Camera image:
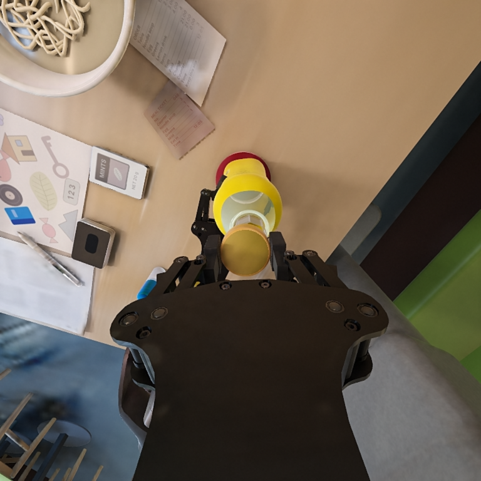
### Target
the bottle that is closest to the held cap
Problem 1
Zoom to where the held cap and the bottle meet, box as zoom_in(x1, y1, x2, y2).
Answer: zoom_in(200, 190, 300, 290)
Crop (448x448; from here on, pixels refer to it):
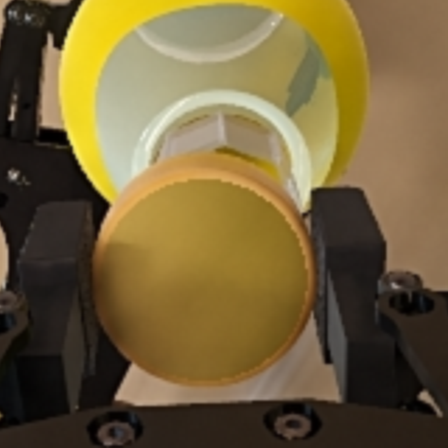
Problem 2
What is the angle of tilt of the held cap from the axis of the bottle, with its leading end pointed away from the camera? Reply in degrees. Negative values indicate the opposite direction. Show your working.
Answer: If it were straight, the held cap would be seen about 28° from end-on
It's seen about 12° from end-on
Its back end leans 28 - 12 = 16° nearer to the camera, so its leading end points further from the camera
Answer: 16
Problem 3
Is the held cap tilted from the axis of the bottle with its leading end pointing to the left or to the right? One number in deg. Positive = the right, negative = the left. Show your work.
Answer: Leading end at x=204, y=256
10 mm back along its center line: x=203, y=271
If it were straight, that would be at x=205, y=290
The difference has a component of 0.4 px to the left
At about 7.16 px/mm, that's 0.4 / 7.16 = 0.1 mm
Its back end leans asin(0.1 / 10) = 1° that way, so its leading end points to the right
Answer: 1
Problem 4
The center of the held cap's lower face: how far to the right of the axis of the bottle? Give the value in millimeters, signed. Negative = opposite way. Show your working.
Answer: Leading end at x=204, y=256, bottle at x=224, y=211
Gap along the axis ≈ 16.8 mm
Pushed straight on, it lands at x=201, y=208
Its miss has a component of 22.5 px to the left
Scale that way ≈ 6.06 px/mm
Offset = 22.5 / 6.06 = 3.7 mm
Answer: -3.7
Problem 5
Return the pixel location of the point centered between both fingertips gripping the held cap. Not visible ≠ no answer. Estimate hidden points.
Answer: x=203, y=258
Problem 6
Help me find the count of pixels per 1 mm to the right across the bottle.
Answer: 6.1
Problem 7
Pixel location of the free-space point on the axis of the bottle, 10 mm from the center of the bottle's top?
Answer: x=227, y=238
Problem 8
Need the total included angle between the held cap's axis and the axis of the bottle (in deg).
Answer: 16
